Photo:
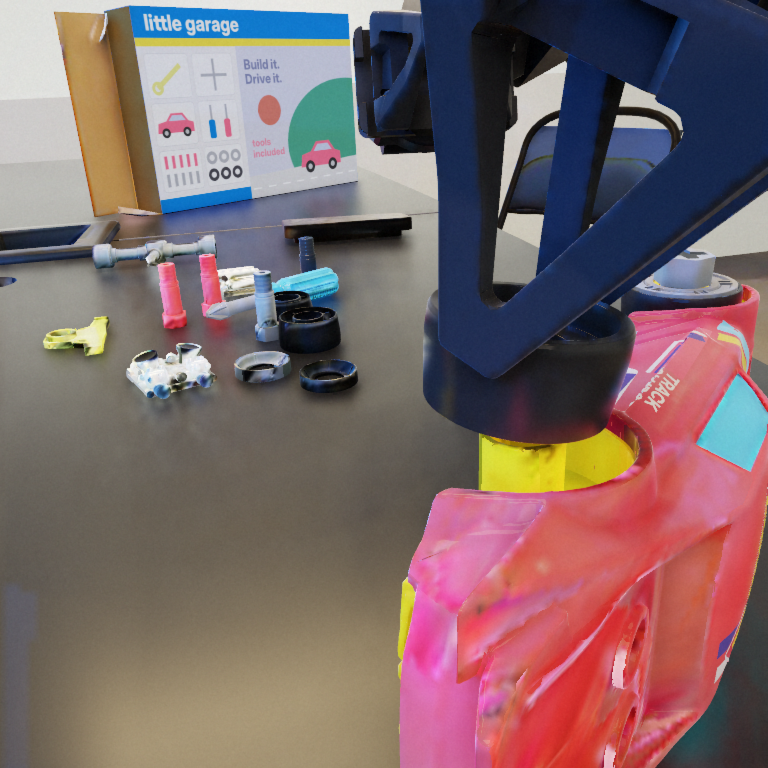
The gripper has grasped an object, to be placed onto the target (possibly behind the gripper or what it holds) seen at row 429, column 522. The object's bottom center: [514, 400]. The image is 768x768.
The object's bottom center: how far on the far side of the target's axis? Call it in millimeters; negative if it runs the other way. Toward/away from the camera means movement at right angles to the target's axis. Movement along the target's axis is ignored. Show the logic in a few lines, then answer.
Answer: Bottom at [514, 400], target at [522, 429]
Gap along the axis ≈ 4.3 mm
Pushed straight on, it lands at [513, 417]
Its miss has a component of 12.4 px to the far side
Scale that way ≈ 1.84 px/mm
Offset = 12.4 / 1.84 = 6.7 mm
Answer: 6.7
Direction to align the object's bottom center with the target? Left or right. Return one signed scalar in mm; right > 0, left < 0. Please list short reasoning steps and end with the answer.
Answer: Bottom at [514, 400], target at [522, 429]
Gap along the axis ≈ 4.3 mm
Pushed straight on, it lands at [513, 417]
Its miss has a component of 9.2 px left
Scale that way ≈ 4.29 px/mm
Offset = 9.2 / 4.29 = 2.1 mm
Answer: 2.1
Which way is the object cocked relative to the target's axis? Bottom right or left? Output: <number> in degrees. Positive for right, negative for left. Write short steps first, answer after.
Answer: Bottom at [514, 400]
10 mm back along its center line: [521, 362]
If it were straight, that would be at [515, 361]
The difference has a component of 6.0 px right
At about 4.35 px/mm, that's 6.0 / 4.35 = 1.4 mm
Its back end leans asin(1.4 / 10) = 8° that way, so its bottom points left
Answer: -8
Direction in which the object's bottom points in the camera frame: [-0.09, 0.91, 0.40]
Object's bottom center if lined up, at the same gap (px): [523, 412]
